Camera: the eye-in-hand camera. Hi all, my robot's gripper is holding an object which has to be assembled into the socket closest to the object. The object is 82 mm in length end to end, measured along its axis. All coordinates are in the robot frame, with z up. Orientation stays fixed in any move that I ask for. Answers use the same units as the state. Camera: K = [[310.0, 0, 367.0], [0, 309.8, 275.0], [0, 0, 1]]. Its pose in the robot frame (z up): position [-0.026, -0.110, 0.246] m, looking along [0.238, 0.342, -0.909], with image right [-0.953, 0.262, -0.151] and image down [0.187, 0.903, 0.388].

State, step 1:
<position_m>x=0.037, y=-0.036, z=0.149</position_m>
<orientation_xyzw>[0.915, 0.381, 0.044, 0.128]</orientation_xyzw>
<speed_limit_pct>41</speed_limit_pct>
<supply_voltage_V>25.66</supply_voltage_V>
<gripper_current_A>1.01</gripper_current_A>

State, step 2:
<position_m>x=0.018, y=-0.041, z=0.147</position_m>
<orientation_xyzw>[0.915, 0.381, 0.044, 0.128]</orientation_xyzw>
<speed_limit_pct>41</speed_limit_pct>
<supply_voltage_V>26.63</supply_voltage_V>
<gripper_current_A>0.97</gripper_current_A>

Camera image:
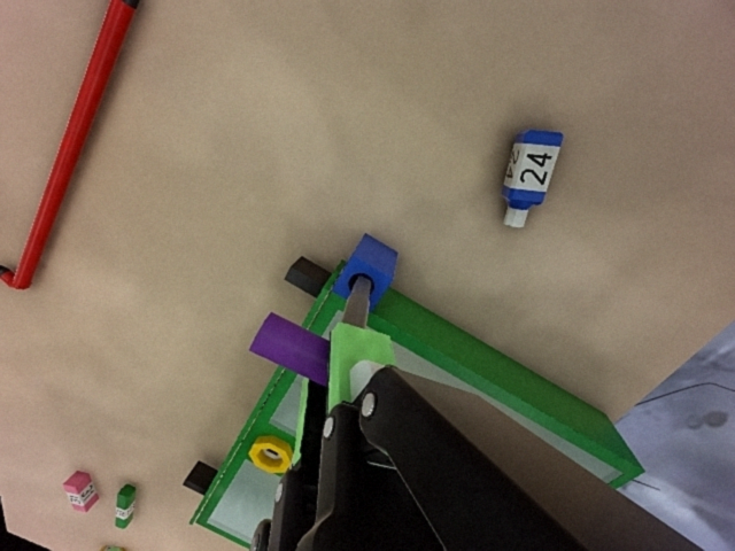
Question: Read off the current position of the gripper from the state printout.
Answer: x=0.018, y=-0.041, z=0.147

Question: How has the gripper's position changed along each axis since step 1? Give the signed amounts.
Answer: x=-0.019, y=-0.005, z=-0.002

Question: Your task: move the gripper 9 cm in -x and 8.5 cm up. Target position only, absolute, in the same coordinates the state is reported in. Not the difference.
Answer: x=-0.072, y=-0.041, z=0.232

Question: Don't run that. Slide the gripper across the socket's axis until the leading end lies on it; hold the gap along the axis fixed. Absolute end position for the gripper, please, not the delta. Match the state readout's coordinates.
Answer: x=0.020, y=-0.038, z=0.147
